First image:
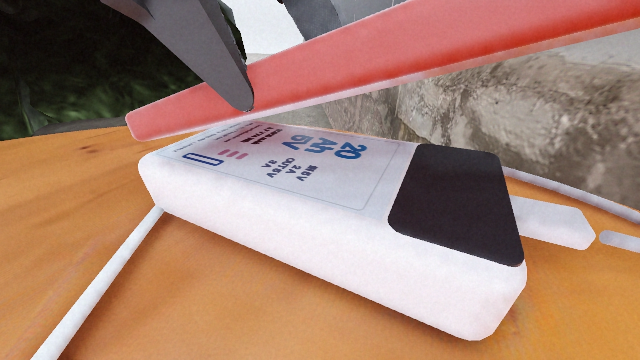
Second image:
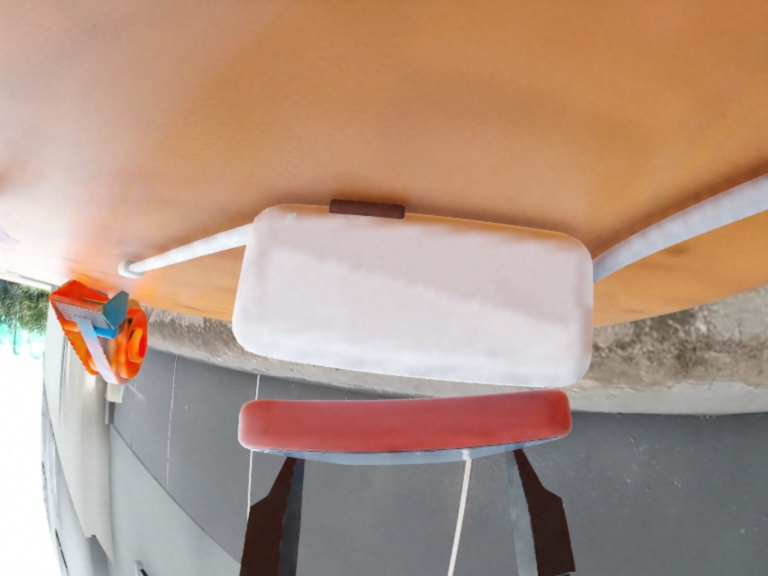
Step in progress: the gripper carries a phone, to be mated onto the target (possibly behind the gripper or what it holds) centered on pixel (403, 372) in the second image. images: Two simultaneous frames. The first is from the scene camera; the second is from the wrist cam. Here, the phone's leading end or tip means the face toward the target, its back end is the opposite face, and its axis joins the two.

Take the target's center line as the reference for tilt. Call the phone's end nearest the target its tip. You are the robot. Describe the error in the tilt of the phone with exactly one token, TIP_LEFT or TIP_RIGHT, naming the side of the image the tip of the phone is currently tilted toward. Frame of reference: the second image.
TIP_LEFT

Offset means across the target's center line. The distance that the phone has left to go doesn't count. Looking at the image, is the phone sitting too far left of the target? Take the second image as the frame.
No

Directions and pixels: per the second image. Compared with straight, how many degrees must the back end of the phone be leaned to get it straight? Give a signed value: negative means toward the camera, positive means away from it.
+16°

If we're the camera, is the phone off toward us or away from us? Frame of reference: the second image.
away from us

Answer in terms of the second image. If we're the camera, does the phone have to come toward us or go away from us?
toward us
